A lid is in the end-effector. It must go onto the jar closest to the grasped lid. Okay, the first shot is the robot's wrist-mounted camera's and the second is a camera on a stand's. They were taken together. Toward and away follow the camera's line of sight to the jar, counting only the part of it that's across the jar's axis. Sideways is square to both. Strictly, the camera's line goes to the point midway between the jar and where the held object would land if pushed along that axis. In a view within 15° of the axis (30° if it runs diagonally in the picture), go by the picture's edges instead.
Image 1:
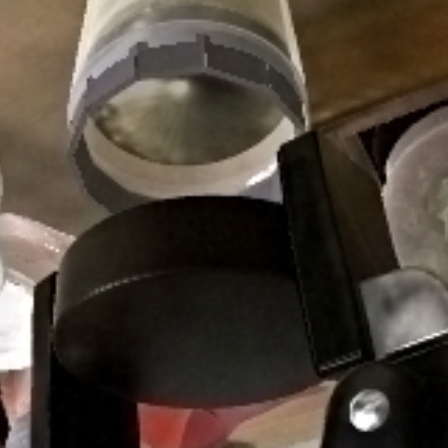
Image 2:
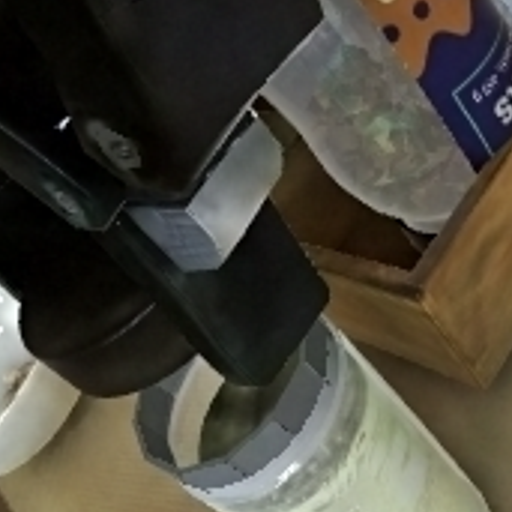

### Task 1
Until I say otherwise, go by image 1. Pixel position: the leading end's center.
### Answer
(207,286)
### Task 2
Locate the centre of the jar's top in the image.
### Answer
(189,164)
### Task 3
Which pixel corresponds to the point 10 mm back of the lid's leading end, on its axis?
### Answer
(208,337)
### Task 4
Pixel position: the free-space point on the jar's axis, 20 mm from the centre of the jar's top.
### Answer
(191,248)
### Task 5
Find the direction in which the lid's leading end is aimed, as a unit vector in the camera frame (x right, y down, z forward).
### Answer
[-0.06, -0.78, 0.63]
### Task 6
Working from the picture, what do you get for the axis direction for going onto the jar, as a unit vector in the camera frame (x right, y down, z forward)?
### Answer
[-0.08, -0.74, 0.67]
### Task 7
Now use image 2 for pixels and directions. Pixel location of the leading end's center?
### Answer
(160,277)
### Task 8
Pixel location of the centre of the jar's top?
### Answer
(213,370)
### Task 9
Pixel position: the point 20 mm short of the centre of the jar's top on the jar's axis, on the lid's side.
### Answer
(145,317)
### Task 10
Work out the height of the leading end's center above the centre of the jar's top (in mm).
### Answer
23
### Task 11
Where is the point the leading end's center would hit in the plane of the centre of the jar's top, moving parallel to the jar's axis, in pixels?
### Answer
(237,341)
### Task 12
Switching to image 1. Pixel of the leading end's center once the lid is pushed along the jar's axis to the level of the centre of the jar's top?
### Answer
(202,189)
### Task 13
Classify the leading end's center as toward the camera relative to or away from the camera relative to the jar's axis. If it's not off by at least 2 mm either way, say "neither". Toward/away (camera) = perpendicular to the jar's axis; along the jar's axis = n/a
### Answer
away
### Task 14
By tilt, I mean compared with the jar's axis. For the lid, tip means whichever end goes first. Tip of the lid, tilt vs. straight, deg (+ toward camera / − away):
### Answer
3°
